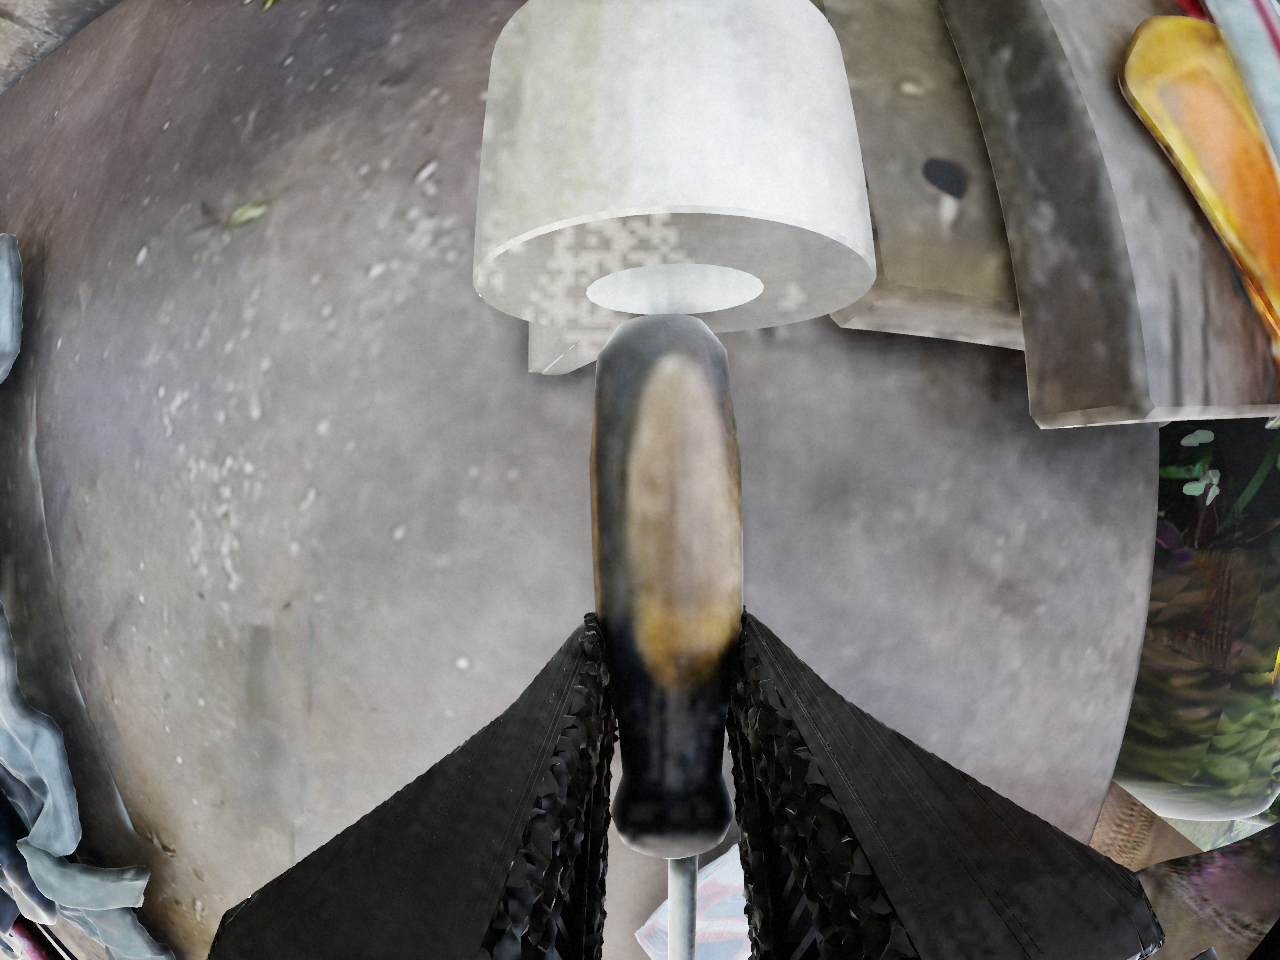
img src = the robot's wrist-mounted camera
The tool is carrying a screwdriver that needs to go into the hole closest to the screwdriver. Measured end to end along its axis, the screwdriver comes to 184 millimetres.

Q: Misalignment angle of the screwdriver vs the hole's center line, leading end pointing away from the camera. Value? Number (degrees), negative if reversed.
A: +6
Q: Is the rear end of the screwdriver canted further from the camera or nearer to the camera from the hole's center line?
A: nearer
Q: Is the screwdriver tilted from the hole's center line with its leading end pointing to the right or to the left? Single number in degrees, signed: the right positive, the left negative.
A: -1
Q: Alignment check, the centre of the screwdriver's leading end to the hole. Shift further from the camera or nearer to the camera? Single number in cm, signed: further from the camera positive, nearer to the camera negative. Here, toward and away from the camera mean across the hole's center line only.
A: -1.0
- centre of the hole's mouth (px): (675, 292)
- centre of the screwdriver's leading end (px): (661, 323)
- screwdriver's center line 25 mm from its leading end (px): (665, 473)
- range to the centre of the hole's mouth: 8.7 cm
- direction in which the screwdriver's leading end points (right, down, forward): [-0.02, -1.00, 0.07]
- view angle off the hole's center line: 73°
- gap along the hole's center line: 0.2 cm
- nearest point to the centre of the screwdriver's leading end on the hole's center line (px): (675, 306)
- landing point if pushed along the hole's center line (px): (661, 310)
